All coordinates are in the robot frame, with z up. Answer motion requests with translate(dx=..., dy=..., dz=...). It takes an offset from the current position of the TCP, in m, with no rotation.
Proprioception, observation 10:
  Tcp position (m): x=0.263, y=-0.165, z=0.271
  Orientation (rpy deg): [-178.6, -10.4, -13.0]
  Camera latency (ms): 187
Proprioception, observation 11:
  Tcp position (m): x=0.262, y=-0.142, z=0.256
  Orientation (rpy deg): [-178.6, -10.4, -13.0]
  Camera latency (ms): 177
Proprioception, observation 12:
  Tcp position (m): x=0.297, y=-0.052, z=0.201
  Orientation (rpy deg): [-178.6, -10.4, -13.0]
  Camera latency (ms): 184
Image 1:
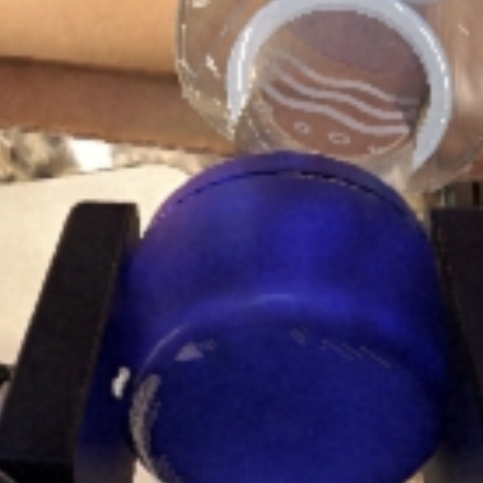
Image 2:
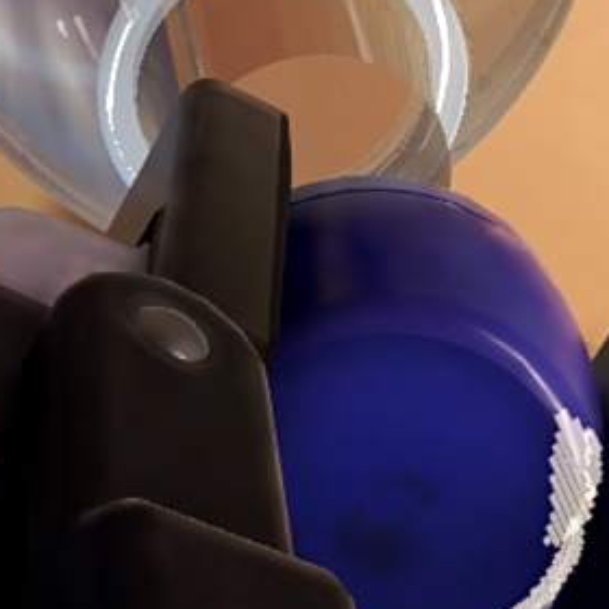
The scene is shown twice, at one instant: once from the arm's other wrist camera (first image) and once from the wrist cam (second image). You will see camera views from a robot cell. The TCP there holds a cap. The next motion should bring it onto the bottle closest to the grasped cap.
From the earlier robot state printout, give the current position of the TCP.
x=0.297, y=-0.052, z=0.201
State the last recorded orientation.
[-178.6, -10.4, -13.0]
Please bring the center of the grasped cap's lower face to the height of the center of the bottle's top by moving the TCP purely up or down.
translate(dx=0.000, dy=0.000, dz=-0.027)
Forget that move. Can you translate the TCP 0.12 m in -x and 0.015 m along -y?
translate(dx=-0.120, dy=-0.015, dz=0.000)
